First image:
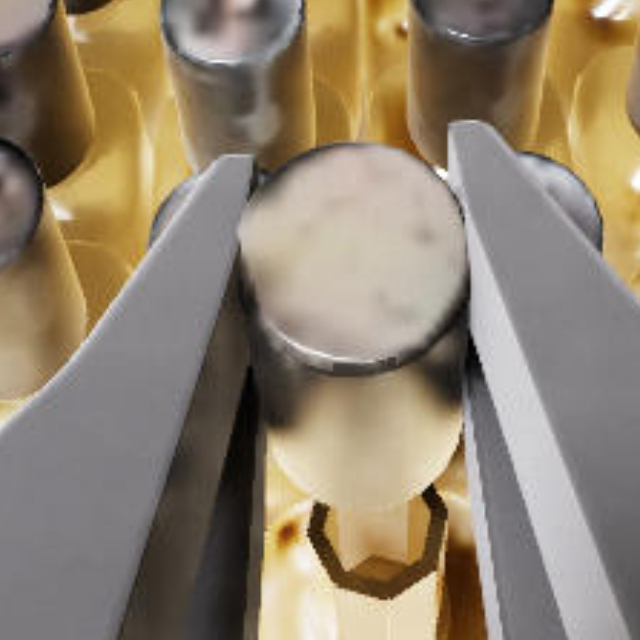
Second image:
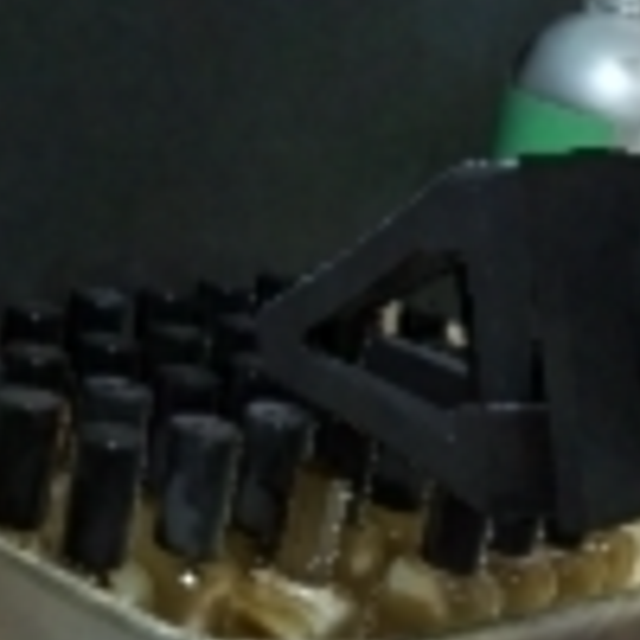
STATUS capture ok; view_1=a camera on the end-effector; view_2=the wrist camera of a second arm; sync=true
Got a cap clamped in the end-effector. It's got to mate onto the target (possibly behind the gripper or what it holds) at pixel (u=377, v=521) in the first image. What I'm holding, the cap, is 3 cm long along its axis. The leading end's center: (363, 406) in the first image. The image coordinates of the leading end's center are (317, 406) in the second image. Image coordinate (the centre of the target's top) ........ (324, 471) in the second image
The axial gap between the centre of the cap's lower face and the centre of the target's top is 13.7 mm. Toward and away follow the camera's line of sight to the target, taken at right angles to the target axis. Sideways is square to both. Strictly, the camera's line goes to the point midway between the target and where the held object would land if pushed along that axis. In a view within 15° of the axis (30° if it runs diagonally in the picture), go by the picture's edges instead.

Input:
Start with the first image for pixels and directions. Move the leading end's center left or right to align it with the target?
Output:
right

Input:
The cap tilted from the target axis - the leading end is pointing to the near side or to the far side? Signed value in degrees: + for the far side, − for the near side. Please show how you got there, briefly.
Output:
If it were straight, the cap would be seen about 20° from end-on
It's seen about 19° from end-on
Its top leans 20 - 19 = 1° to the near side, so its leading end points to the far side
So: 1

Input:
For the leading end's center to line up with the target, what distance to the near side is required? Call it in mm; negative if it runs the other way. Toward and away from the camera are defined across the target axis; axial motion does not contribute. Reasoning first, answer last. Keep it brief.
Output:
The first image: leading end at (363, 406), target at (377, 521)
The second image: leading end at (317, 406), target at (324, 471)
Let g be the gap along the axis, d the offset away from the first image's camera, and s the offset to the right in the first image
s ≈ -0.8 mm
In the first image it looks 8.0 mm out along the axis: 0.28 g + 0.96 d + 0.01 s = 8.0
In the second image it looks 13.6 mm out along the axis: 0.95 g + 0.18 d + 0.26 s = 13.6
Solving: g = 13.7 mm, d = 4.3 mm
So: 4.3
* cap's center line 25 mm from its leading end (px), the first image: (355, 275)
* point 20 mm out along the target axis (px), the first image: (374, 435)
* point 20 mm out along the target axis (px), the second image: (340, 385)
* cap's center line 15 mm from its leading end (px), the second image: (330, 341)
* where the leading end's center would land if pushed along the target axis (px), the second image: (306, 464)
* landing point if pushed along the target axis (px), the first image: (365, 466)

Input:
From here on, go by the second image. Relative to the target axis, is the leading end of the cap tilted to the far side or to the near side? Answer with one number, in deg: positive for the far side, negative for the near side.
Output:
1
